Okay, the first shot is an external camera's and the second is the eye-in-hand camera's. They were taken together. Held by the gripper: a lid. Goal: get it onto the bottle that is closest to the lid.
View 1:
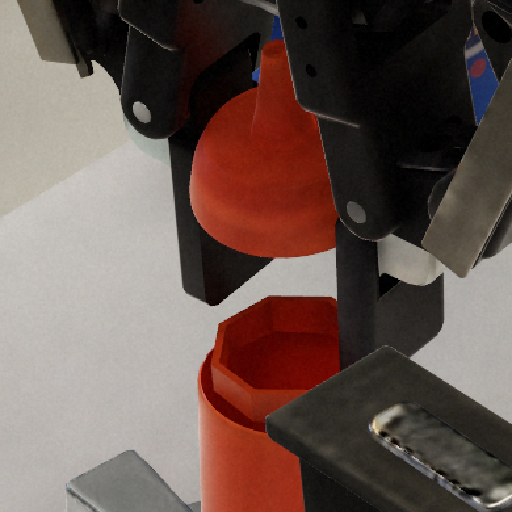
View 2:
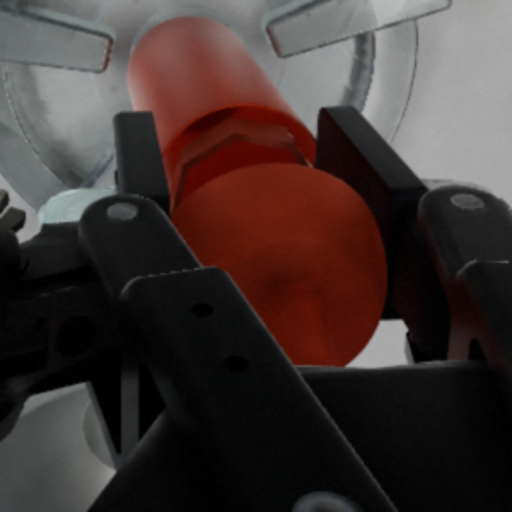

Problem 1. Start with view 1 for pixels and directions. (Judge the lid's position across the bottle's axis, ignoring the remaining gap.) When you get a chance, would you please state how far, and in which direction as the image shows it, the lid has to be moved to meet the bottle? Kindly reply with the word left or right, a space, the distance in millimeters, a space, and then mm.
left 2.7 mm
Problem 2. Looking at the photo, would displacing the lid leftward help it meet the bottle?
Yes
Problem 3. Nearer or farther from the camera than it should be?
farther
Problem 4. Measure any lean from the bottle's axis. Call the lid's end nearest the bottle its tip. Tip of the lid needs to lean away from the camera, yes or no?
No
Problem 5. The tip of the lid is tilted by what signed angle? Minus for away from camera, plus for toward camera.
-6.3°
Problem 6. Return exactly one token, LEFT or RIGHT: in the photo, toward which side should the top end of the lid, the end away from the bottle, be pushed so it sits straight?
RIGHT
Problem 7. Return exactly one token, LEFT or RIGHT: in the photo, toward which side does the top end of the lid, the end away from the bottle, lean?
LEFT
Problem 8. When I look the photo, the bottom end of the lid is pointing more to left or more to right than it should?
right
